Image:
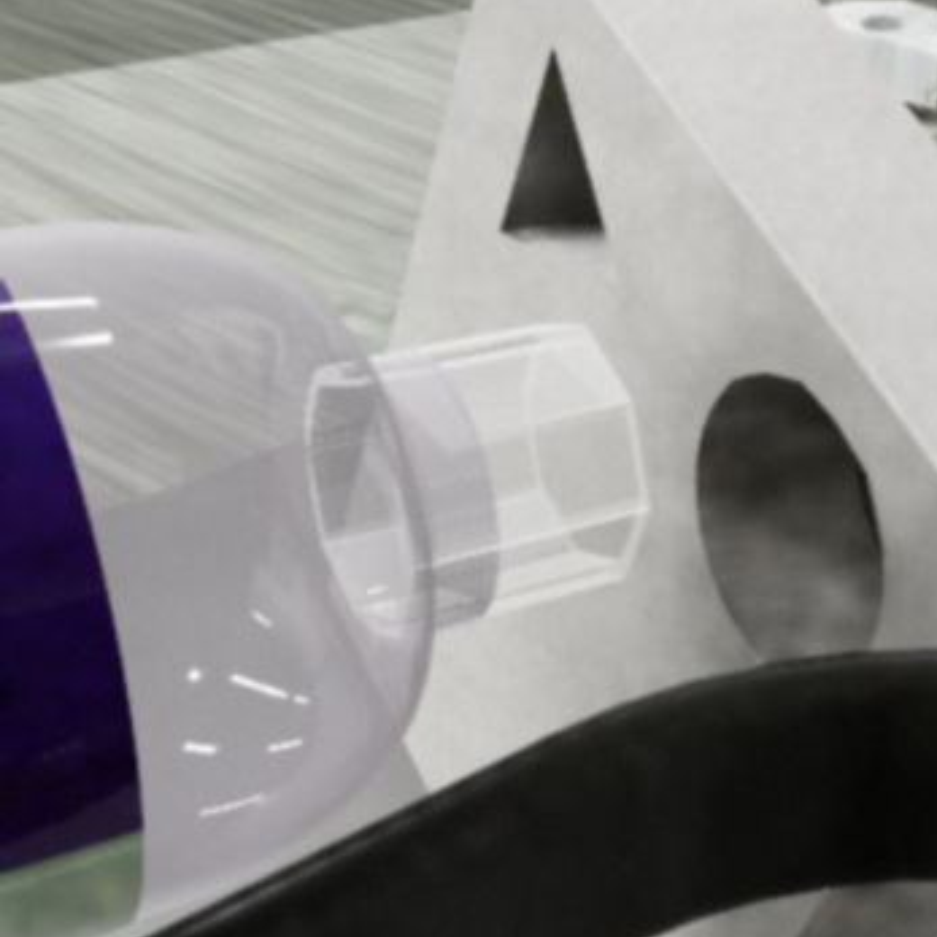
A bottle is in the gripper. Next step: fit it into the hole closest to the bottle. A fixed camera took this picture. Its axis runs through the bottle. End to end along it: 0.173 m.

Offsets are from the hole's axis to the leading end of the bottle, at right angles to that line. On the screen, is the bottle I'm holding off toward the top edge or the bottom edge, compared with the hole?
top

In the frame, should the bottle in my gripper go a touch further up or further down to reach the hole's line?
down

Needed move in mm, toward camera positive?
5.3 mm

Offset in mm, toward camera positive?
-5.3 mm

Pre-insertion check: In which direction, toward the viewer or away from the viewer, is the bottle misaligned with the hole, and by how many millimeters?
Away from the viewer, 5.3 mm

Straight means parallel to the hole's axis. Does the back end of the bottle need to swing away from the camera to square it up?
No

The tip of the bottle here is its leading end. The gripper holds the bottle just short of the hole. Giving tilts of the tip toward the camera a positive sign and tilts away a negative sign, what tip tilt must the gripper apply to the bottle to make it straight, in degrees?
-3°

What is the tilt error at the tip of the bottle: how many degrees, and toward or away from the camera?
3° toward the camera
